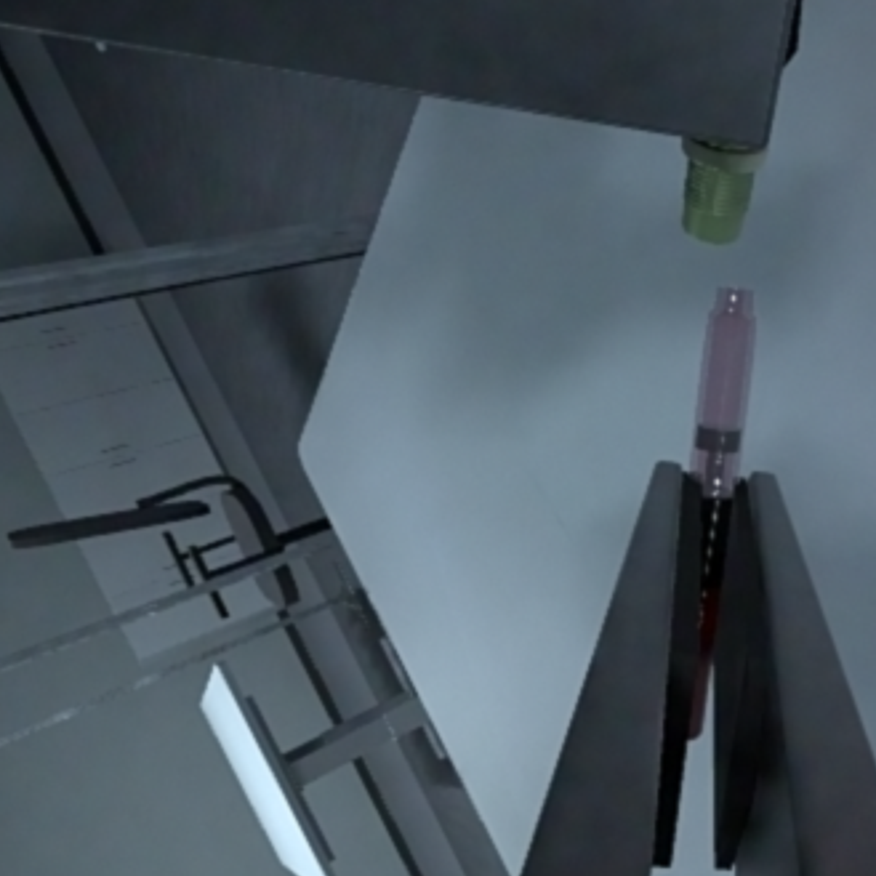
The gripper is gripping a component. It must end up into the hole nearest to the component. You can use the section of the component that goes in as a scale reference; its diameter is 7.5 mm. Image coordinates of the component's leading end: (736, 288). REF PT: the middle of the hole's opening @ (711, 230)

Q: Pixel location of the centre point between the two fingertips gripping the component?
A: (705, 554)

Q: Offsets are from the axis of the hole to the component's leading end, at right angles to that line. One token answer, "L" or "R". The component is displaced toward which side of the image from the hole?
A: R

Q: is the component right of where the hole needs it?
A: yes

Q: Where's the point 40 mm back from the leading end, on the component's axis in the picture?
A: (704, 556)

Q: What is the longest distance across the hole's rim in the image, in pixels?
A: 51 px

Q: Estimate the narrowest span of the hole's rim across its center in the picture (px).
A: 22 px

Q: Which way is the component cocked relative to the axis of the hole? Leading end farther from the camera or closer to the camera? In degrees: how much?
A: farther, 26°

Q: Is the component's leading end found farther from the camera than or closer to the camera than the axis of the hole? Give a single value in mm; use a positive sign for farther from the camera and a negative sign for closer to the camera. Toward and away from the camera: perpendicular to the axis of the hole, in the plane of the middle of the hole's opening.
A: -4

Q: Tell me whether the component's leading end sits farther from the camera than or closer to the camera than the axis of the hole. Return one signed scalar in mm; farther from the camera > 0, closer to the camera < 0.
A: -4

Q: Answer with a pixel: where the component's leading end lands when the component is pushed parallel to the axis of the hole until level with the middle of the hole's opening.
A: (743, 250)

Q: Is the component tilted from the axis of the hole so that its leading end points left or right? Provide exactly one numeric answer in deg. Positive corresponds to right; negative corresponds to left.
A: -4

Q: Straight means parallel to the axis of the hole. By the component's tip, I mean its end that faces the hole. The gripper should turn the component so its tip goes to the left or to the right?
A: So the tip goes to the right.
